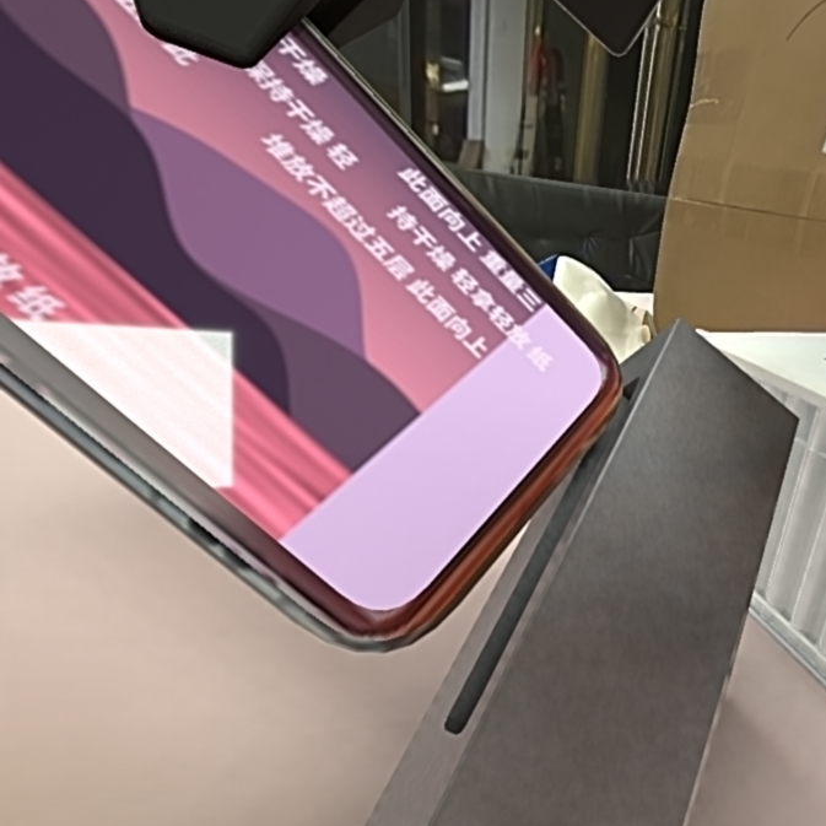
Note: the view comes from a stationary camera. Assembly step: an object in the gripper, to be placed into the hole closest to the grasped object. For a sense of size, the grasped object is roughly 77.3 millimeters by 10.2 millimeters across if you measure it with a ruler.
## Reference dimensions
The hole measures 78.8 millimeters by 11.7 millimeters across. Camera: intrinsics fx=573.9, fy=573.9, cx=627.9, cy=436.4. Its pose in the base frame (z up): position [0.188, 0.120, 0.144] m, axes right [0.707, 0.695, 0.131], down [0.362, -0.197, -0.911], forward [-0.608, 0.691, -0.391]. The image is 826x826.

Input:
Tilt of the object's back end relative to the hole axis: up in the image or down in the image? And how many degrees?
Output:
10° up

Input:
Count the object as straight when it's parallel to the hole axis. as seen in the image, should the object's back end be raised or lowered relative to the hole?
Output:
it should be lowered.

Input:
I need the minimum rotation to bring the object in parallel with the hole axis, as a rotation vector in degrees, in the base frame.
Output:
[8, -2, 7]

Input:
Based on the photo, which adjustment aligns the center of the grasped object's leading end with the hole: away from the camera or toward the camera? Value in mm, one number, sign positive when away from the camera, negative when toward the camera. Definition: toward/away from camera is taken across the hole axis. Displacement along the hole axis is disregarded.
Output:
2.8

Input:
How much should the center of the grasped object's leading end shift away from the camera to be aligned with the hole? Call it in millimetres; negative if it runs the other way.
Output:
2.8

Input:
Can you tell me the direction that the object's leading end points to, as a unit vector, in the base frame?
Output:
[0.61, 0.47, -0.63]

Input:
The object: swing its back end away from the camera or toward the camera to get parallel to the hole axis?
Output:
Toward

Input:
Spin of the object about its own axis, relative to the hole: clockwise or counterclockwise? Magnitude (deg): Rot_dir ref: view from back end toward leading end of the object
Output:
1° clockwise

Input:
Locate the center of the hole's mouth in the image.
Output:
(556, 526)

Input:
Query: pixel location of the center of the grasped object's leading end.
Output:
(534, 510)

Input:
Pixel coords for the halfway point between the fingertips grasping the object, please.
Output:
(201, 79)

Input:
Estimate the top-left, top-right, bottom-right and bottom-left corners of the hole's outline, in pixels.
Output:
(617, 391), (643, 373), (460, 737), (441, 728)

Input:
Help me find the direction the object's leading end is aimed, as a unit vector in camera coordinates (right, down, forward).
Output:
[0.68, 0.70, 0.20]

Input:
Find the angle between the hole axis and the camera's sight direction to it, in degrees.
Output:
74

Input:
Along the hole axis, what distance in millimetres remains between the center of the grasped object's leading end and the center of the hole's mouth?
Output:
6.2 mm

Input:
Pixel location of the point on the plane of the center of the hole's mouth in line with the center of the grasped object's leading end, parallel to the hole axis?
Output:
(560, 527)

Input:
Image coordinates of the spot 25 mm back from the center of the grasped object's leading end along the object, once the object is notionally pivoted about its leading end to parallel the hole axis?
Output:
(419, 435)
